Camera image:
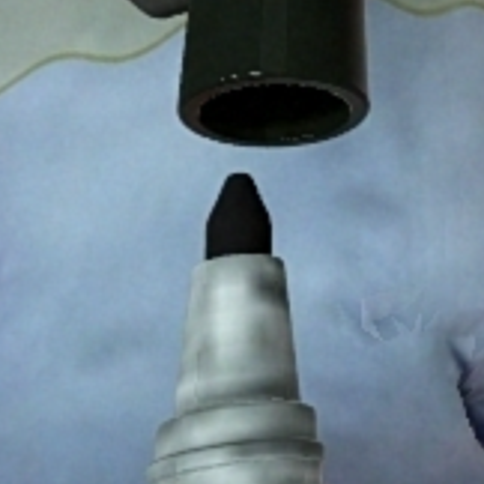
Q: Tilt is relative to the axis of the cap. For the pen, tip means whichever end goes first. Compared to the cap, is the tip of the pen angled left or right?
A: Left.
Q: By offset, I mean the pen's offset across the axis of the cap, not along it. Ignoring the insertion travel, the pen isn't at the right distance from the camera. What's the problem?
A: It's too close to the camera.
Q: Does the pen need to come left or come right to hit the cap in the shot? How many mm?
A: Right, 2.8 mm
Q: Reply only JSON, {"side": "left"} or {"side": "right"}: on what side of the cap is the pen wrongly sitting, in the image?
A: {"side": "left"}
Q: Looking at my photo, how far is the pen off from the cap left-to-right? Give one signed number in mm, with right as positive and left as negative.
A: -2.8 mm
